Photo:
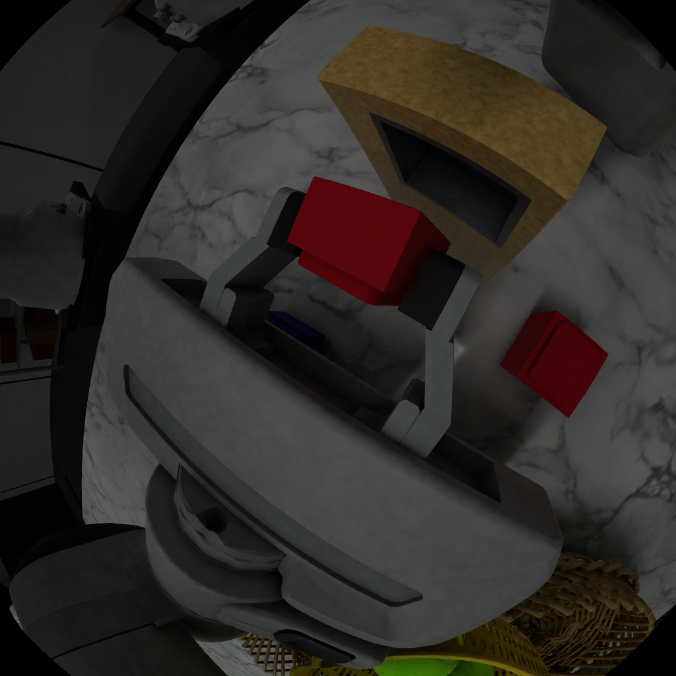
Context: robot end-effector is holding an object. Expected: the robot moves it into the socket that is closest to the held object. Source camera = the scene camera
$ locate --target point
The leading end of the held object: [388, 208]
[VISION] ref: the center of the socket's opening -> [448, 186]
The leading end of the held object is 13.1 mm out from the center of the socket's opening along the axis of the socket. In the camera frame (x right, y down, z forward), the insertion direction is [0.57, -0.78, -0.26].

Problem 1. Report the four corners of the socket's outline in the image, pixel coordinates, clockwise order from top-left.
[379, 121], [519, 197], [495, 242], [404, 182]
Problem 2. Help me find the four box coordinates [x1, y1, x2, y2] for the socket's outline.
[379, 121, 519, 242]
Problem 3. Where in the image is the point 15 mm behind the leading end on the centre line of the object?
[366, 257]
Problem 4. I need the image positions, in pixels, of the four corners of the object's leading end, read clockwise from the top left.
[313, 175], [421, 210], [451, 242], [369, 208]
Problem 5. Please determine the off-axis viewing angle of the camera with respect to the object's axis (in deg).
83
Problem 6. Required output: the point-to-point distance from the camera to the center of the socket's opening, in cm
8.0 cm
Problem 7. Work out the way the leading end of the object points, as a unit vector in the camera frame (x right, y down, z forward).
[0.39, -0.86, -0.34]
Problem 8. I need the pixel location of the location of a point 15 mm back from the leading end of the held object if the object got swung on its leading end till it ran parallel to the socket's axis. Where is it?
[357, 251]
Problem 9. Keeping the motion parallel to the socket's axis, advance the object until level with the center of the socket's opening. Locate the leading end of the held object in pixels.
[414, 174]
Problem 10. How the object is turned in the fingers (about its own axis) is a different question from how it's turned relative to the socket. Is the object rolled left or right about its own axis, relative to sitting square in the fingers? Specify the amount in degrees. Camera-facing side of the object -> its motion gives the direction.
11° left
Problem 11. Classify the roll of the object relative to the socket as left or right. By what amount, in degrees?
9° left
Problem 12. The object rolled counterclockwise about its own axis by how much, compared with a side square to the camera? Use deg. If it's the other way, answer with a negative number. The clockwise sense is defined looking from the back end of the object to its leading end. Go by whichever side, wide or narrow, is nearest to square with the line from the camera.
+29
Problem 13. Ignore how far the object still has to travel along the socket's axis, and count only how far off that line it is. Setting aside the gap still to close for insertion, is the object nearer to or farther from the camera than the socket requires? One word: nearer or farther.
farther
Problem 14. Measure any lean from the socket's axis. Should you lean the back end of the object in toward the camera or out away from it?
toward
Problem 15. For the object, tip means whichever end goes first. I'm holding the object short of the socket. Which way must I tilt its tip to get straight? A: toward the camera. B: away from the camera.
B
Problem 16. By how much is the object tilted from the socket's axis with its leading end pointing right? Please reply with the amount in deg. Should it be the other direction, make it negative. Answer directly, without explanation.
-11
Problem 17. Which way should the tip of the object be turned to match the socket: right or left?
Right
